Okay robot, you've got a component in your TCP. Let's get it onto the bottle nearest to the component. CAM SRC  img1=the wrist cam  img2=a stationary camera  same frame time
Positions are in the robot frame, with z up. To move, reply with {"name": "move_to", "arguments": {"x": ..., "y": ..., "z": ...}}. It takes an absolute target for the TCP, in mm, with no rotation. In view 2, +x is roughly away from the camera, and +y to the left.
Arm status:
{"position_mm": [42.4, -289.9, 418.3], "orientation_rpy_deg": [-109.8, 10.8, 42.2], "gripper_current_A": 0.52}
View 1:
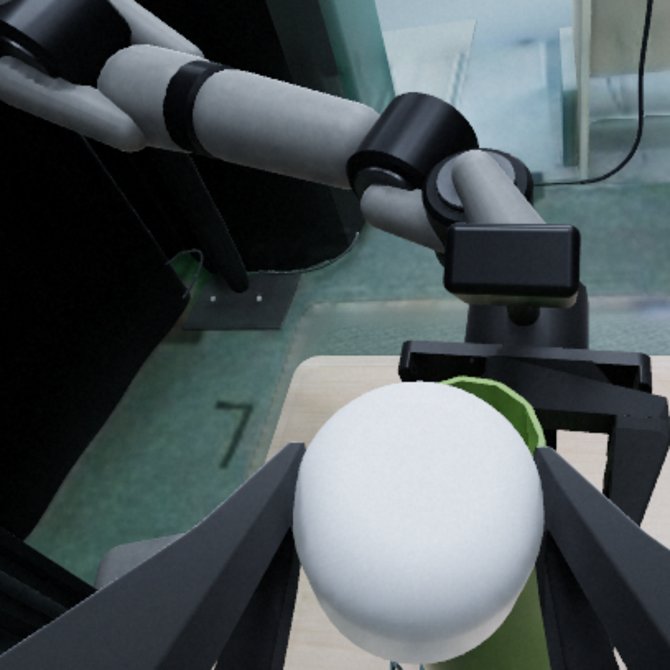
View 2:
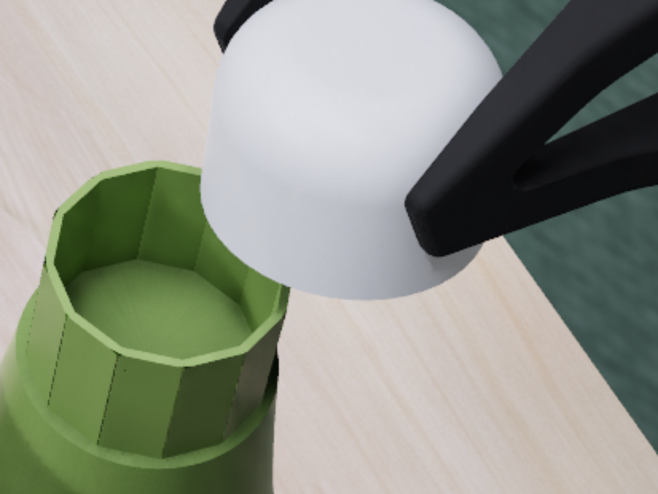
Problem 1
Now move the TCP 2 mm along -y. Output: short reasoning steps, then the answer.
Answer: Now at [42.4, -289.9, 418.3]
Move by [0.0, -2.0, 0.0]
x: 42.4 + 0.0 = 42.4
y: -289.9 - 2.0 = -291.9
z: 418.3 + 0.0 = 418.3
Answer: {"name": "move_to", "arguments": {"x": 42.4, "y": -291.9, "z": 418.3}}

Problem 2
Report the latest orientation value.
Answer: [-109.8, 10.8, 42.2]

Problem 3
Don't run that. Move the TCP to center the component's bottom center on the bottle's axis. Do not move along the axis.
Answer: {"name": "move_to", "arguments": {"x": 32.7, "y": -265.8, "z": 418.3}}
